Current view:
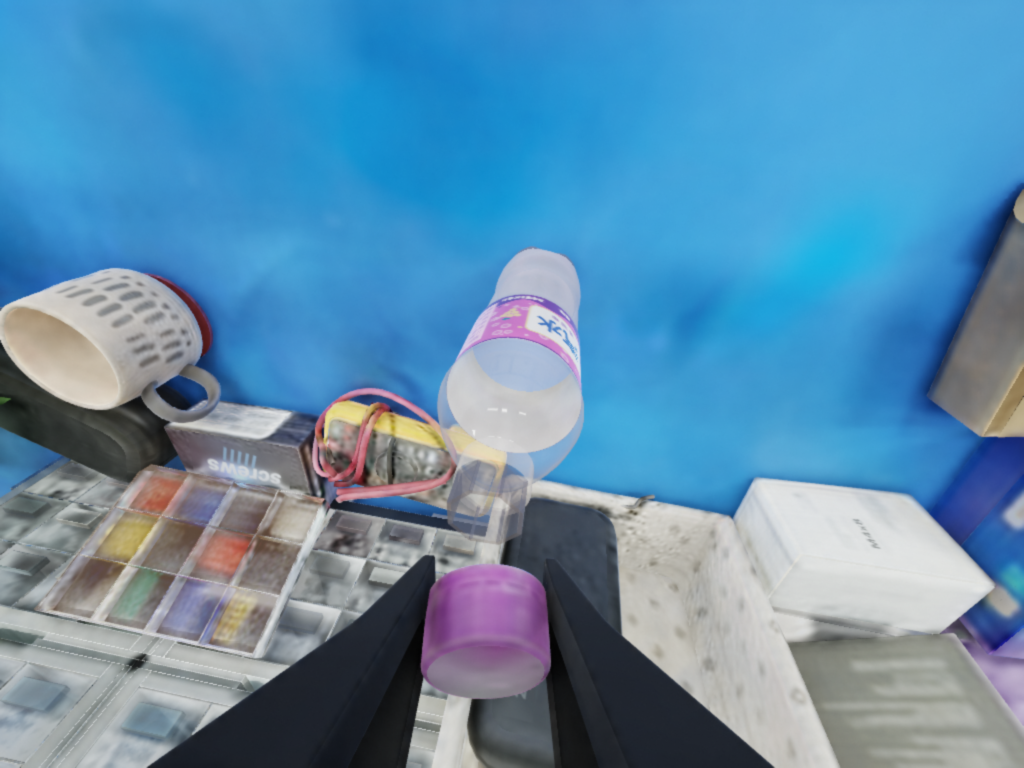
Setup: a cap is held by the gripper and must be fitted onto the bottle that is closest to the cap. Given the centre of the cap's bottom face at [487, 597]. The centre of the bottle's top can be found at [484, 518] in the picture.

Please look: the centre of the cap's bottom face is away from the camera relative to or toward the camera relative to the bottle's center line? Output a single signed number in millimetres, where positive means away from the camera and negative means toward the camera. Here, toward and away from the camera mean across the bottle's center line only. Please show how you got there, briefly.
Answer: Leading end at [487, 597], bottle at [484, 518]
Gap along the axis ≈ 21.8 mm
Pushed straight on, it lands at [500, 527]
Its miss has a component of 4.8 px away from the camera
Scale that way ≈ 2.13 px/mm
Offset = 4.8 / 2.13 = 2.3 mm
Final answer: 2.3
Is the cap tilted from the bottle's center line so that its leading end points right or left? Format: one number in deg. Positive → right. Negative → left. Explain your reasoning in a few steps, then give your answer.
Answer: Leading end at [487, 597]
10 mm back along its center line: [486, 639]
If it were straight, that would be at [479, 639]
The difference has a component of 7.0 px right
At about 4.23 px/mm, that's 7.0 / 4.23 = 1.7 mm
Its back end leans asin(1.7 / 10) = 10° that way, so its leading end points left
Final answer: -10
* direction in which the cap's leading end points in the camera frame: [-0.03, -0.54, 0.84]
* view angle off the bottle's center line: 52°
